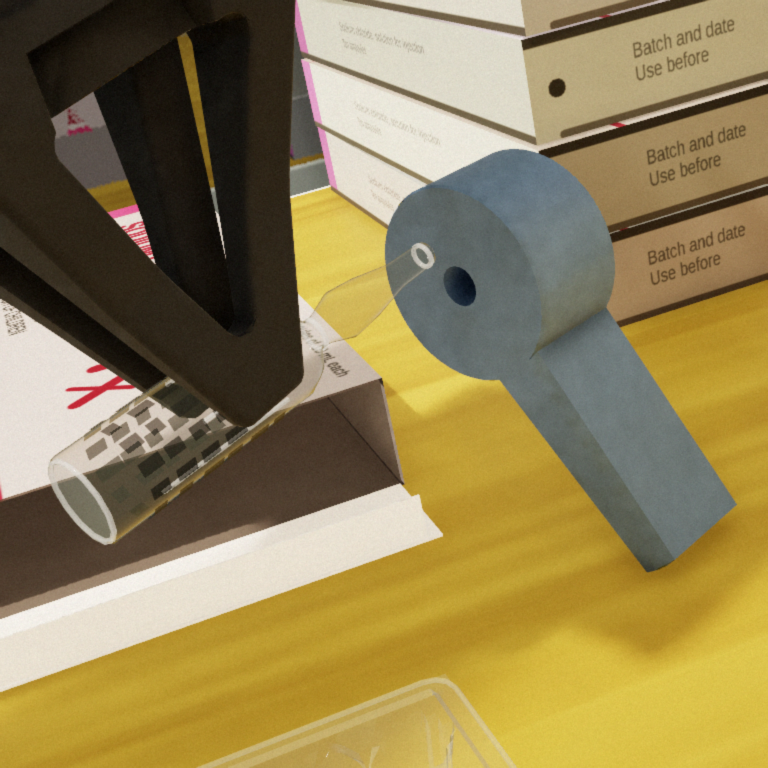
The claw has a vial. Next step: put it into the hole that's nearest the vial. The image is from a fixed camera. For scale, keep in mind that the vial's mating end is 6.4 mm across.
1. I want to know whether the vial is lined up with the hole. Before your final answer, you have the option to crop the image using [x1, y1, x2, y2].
[340, 130, 530, 320]
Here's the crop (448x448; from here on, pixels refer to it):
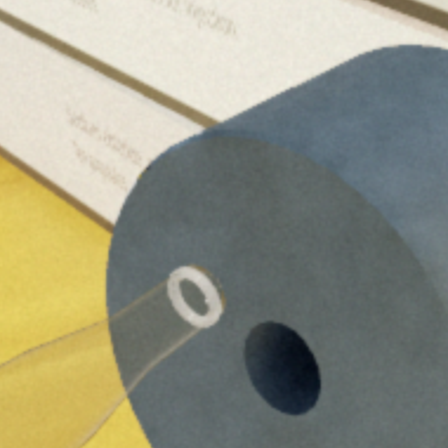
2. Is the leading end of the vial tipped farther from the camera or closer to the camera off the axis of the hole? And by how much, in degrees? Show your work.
Leading end at (218, 279)
20 mm back along its center line: (48, 402)
If it were straight, that would be at (44, 372)
The difference has a component of 13.1 px farther from the camera
At about 8.07 px/mm, that's 13.1 / 8.07 = 1.6 mm
Its rear end leans asin(1.6 / 20) = 5° that way, so its leading end points closer to the camera
Answer: 5 degrees closer
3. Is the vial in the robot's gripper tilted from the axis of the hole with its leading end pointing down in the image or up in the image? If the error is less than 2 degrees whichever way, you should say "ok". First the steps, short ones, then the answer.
Leading end at (218, 279)
20 mm back along its center line: (48, 402)
If it were straight, that would be at (44, 372)
The difference has a component of 28.5 px down in the image
At about 13.16 px/mm, that's 28.5 / 13.16 = 2.2 mm
Its rear end leans asin(2.2 / 20) = 6° that way, so its leading end points up in the image
Answer: up
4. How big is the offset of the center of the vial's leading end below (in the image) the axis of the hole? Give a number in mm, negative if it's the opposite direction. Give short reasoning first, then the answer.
Leading end at (218, 279), hole at (282, 368)
Gap along the axis ≈ 3.4 mm
Pushed straight in, it lands at (246, 264)
Its miss has a component of 108.0 px up in the image
Scale that way ≈ 12.41 px/mm
Offset = 108.0 / 12.41 = 8.7 mm
Answer: -8.7
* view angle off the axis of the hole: 48 degrees
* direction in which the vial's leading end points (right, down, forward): [0.67, -0.52, 0.52]
